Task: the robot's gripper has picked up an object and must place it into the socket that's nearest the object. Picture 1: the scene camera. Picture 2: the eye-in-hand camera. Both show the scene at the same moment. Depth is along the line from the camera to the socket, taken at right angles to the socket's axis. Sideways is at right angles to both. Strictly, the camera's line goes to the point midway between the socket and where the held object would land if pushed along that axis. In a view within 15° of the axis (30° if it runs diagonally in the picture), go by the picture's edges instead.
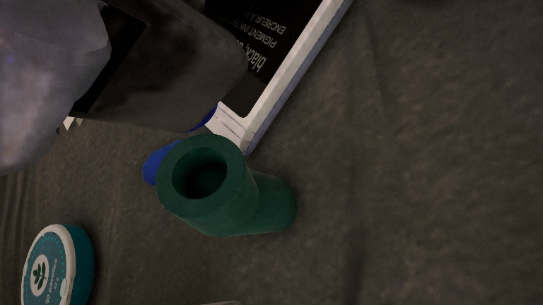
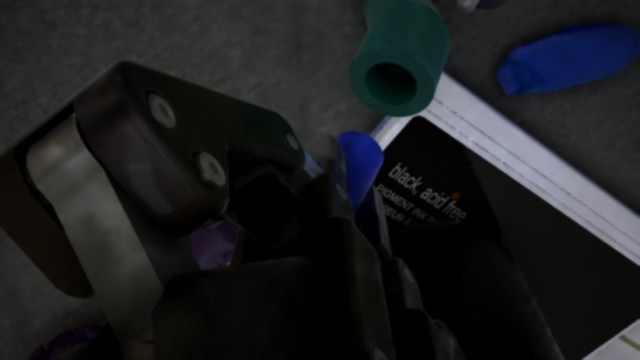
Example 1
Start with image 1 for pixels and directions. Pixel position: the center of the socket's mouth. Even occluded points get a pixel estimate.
[199, 172]
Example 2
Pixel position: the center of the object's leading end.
[185, 103]
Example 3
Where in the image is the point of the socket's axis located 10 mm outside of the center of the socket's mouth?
[187, 157]
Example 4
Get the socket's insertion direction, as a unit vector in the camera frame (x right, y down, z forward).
[0.13, 0.48, 0.87]
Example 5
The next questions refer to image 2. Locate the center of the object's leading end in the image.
[358, 151]
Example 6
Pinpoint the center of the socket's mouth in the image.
[390, 84]
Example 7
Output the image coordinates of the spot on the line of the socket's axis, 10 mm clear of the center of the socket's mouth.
[382, 104]
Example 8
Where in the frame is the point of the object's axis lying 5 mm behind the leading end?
[353, 161]
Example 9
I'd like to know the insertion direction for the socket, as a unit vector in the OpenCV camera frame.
[0.34, -0.73, 0.59]
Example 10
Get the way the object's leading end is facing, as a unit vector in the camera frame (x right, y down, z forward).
[0.40, -0.66, 0.64]
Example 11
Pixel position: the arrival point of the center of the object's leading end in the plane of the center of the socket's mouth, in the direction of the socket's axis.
[380, 100]
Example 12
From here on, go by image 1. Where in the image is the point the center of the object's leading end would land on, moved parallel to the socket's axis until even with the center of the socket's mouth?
[215, 151]
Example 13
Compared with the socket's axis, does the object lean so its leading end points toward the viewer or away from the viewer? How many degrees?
Away, 6°
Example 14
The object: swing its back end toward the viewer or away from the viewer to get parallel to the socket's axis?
Away
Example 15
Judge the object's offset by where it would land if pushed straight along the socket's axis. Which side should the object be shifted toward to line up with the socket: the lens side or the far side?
the lens side
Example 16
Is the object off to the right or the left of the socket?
It's off to the right.
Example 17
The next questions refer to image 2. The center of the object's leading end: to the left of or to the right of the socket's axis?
Left
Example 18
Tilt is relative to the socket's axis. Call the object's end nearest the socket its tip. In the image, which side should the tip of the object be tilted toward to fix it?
Left
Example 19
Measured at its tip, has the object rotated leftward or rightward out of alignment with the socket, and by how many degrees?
Rightward, 5°
